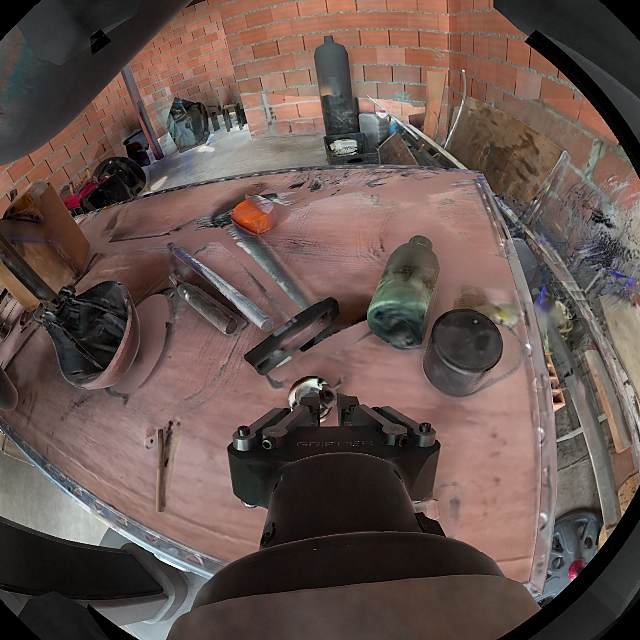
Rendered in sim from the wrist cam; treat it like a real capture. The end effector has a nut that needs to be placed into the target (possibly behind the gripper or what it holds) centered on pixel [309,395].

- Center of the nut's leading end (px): [327, 400]
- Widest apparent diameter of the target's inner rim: 30 px
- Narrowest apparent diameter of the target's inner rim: 27 px
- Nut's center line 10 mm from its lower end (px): [327, 395]
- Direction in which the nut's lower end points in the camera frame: [0.00, 0.66, 0.75]
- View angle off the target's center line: 24°
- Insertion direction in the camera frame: [0.13, 0.59, 0.80]
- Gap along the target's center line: 8 mm
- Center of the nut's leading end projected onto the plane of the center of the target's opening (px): [328, 403]
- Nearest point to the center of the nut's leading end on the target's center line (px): [308, 391]

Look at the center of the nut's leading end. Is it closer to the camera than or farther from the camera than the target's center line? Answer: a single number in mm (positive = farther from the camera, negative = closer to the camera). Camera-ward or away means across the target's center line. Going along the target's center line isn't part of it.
-13

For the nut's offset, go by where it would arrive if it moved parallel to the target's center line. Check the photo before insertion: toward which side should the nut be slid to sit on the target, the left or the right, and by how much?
The left, 12 mm

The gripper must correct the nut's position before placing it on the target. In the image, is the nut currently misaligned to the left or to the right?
To the right

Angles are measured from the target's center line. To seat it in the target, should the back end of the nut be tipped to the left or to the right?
left

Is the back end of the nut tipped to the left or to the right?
right
